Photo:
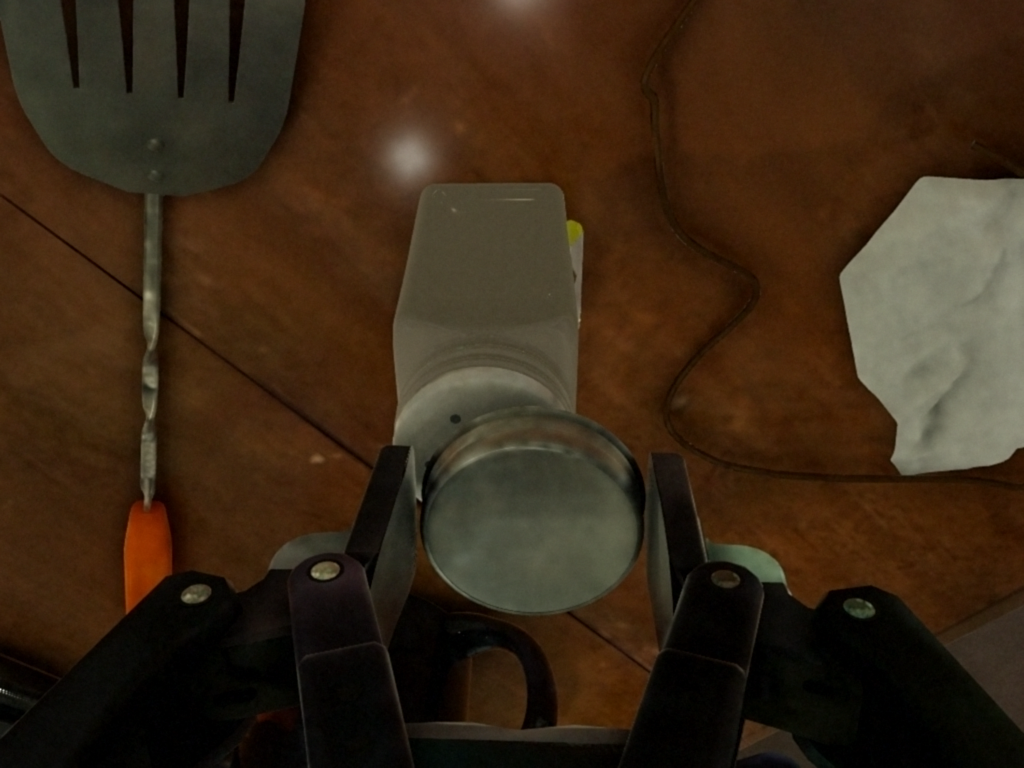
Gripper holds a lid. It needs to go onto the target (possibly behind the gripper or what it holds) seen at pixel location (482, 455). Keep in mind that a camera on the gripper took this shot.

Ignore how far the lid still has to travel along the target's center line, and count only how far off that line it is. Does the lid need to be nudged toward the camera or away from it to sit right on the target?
Away from it
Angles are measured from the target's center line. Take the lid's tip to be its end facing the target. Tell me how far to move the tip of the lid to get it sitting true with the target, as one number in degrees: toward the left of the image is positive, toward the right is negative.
2°
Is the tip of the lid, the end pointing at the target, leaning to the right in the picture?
Yes
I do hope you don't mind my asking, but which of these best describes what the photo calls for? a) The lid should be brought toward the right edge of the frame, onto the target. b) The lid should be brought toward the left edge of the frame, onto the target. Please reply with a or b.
b
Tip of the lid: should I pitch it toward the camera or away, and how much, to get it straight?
Toward, 2°
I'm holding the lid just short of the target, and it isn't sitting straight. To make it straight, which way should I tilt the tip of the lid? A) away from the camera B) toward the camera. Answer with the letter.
B
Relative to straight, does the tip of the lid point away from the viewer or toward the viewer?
away
